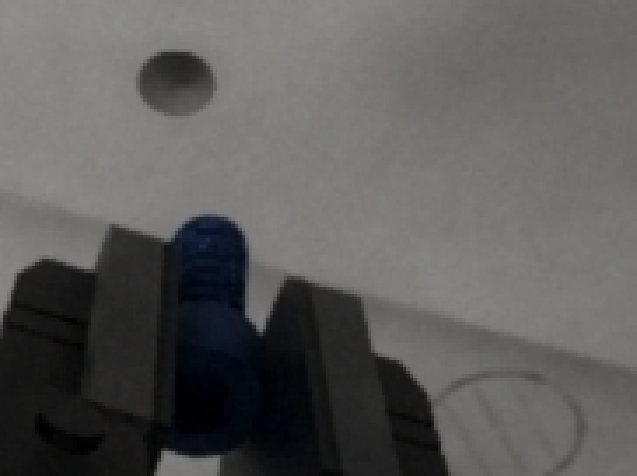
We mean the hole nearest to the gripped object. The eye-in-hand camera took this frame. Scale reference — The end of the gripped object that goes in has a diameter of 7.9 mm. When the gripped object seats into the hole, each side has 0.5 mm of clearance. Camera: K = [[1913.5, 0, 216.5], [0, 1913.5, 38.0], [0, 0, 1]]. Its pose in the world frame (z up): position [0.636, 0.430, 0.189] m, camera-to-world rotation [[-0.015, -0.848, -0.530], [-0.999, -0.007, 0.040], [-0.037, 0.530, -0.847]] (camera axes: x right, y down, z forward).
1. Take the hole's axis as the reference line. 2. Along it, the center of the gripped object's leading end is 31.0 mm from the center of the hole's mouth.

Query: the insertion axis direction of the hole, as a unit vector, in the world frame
[0.00, 0.00, -1.00]
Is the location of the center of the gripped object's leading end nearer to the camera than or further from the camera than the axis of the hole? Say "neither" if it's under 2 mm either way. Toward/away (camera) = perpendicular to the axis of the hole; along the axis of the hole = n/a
neither
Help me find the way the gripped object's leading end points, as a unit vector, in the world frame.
[-0.14, 0.00, -0.99]
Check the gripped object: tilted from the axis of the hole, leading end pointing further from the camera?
yes
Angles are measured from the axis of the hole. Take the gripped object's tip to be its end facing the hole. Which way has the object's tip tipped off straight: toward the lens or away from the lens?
Away from the lens, by 8°.
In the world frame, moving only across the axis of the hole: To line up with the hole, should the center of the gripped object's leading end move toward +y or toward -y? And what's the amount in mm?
5.2 mm +y
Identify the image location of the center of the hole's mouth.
(176, 84)
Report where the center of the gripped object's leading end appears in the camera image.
(210, 247)
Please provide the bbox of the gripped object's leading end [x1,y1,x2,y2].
[172, 214, 247, 280]
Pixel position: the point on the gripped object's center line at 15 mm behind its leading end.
(203, 326)
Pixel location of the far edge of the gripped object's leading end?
(207, 280)
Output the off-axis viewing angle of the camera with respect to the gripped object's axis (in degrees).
30
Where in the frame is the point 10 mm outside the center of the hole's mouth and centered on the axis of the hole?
(172, 133)
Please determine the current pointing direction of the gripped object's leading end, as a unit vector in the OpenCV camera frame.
[0.04, -0.41, 0.91]
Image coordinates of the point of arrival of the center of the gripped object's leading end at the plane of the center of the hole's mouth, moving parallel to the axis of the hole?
(220, 83)
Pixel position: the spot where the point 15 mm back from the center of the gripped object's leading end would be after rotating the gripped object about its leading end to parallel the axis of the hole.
(203, 343)
